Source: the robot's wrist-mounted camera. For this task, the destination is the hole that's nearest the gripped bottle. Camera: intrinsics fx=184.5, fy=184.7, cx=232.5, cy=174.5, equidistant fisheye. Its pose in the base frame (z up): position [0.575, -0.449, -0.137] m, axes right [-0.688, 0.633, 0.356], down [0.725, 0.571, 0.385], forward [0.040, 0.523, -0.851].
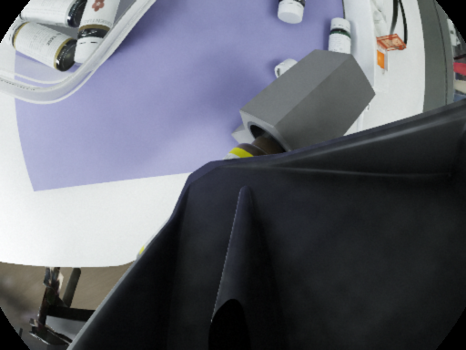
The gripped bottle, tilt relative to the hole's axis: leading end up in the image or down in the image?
Up
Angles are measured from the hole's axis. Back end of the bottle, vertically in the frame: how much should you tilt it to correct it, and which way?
4°, up
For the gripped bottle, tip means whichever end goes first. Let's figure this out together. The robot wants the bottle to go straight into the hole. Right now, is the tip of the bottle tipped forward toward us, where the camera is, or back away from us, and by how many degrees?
Back away from us, 10 degrees.
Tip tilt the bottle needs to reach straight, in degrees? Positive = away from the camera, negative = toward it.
-10°
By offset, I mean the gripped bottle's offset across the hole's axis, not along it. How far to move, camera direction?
6.4 mm away from the camera.
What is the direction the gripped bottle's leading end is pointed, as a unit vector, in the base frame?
[-0.98, 0.10, -0.18]
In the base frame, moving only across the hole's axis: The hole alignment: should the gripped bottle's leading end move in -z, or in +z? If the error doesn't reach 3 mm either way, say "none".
-z
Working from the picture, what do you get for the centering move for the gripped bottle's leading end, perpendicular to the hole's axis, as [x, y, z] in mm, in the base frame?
[0.2, 3.5, -5.4]
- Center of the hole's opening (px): [272, 148]
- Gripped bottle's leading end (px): [270, 150]
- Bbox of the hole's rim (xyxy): [250, 124, 295, 171]
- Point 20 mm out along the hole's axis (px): [240, 179]
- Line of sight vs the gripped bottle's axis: 67 degrees
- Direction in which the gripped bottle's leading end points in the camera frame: [0.67, -0.72, 0.17]
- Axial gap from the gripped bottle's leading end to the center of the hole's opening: 2.4 mm
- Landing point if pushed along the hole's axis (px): [274, 146]
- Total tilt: 11 degrees
